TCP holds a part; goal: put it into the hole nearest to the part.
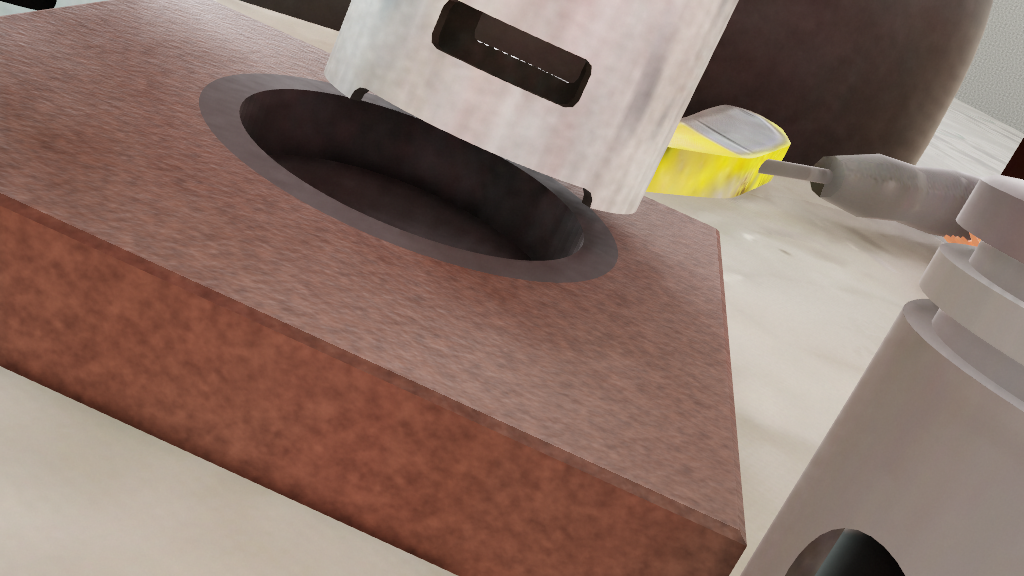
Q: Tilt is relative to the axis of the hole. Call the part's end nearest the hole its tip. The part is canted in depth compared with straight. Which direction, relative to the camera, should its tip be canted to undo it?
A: Away from the camera

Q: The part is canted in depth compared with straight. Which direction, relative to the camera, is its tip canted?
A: Toward the camera

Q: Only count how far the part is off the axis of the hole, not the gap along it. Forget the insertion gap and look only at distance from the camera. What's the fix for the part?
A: Move it toward the camera.

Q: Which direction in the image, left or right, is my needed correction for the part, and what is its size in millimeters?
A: Left, 8.1 mm

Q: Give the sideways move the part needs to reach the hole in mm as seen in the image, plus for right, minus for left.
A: -8.1 mm

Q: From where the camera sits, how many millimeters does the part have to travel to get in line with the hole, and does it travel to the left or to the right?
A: 8.1 mm, to the left
